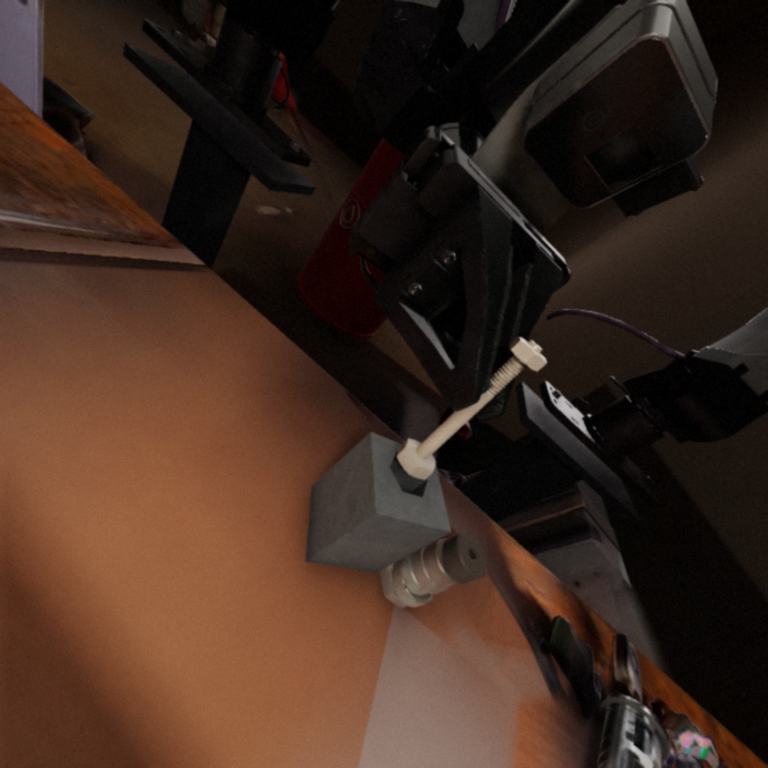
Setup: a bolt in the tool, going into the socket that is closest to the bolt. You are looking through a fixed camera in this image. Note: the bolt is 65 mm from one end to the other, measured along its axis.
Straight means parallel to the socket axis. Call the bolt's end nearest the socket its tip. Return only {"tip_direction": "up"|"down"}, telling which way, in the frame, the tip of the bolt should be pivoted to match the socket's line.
{"tip_direction": "up"}
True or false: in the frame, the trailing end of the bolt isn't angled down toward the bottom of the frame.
True
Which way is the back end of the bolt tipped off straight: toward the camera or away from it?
The back end is tipped away from the camera.
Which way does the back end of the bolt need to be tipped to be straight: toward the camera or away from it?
The back end needs to be tipped toward the camera.
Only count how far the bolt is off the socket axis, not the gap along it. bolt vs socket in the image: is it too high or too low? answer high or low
high
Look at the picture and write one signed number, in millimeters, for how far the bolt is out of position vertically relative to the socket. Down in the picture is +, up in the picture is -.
-2.8 mm
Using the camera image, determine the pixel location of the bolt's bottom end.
x=411, y=463
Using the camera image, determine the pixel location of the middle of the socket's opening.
x=409, y=473
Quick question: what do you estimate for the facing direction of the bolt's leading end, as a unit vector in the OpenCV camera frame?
[-0.59, 0.69, 0.42]
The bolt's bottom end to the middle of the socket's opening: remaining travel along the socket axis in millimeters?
3.7 mm
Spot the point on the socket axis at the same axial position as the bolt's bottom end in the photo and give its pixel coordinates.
x=415, y=469
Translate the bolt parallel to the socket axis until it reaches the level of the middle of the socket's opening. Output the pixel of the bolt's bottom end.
x=405, y=467
